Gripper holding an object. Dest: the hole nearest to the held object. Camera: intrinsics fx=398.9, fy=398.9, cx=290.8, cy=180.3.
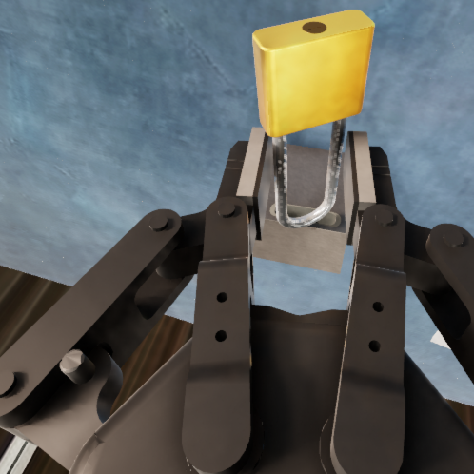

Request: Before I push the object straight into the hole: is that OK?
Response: No. Roll the object 35° clockwise, as seen from its tail end. Move the object 8 mm further from the camera. Then guide it straight in.
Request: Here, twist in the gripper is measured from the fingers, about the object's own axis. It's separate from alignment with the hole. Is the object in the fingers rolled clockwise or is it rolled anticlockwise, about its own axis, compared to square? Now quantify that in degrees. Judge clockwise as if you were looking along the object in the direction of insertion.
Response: anticlockwise, 26°
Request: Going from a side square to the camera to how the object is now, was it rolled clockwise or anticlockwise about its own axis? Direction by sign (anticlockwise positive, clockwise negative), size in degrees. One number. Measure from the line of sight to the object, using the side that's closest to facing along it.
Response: +25
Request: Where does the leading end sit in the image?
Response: (305, 224)
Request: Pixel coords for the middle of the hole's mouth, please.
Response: (305, 214)
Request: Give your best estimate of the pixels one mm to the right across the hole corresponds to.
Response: 2.0
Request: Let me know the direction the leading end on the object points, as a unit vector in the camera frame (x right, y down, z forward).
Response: [0.01, 0.66, 0.75]
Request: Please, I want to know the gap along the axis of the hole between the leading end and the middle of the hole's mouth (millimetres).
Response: 2 mm
